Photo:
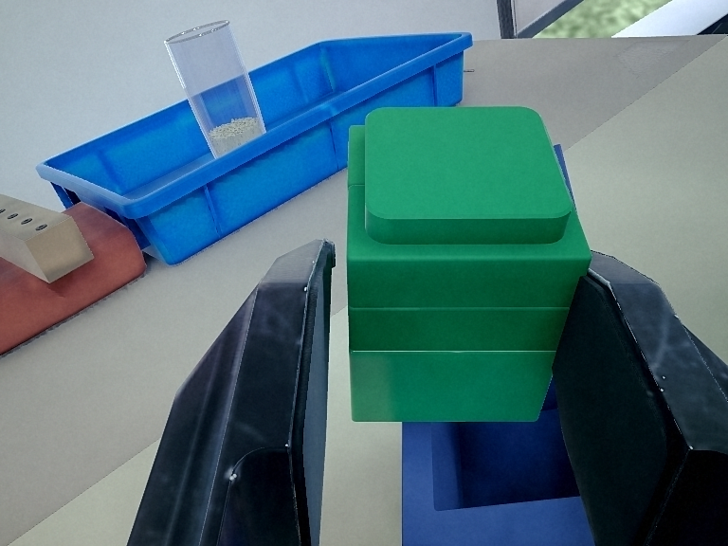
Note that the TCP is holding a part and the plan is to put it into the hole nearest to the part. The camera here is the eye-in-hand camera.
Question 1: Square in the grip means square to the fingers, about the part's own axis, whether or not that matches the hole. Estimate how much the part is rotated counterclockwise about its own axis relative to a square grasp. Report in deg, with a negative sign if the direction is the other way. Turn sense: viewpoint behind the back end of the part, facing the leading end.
0.6

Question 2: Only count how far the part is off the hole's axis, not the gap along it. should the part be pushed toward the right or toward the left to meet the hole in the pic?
toward the right

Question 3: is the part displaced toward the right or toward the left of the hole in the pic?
toward the left

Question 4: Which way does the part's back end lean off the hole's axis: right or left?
right

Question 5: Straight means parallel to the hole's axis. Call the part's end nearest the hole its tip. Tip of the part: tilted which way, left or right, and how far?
22.0° to the left

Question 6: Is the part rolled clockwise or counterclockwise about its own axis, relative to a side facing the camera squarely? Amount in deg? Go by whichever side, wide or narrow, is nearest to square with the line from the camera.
counterclockwise, 9.9 degrees

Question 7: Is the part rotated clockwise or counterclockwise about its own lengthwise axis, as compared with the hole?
counterclockwise

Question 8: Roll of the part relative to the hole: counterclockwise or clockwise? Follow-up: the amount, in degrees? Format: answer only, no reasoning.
counterclockwise, 3.1 degrees

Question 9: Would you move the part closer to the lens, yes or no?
Yes

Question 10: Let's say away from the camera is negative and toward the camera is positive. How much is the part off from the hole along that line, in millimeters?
-2.1 mm

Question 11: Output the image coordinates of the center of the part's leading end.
[437, 348]

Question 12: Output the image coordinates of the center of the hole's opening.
[503, 429]

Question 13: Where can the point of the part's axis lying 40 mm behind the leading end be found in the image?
[458, 174]

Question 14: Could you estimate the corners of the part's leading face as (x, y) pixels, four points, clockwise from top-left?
[353, 287], [509, 286], [538, 422], [350, 422]

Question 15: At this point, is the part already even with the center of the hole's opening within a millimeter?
no

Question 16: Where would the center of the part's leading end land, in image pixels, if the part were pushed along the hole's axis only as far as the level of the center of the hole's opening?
[483, 429]

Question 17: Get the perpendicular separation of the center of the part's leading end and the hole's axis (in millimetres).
4.5 mm
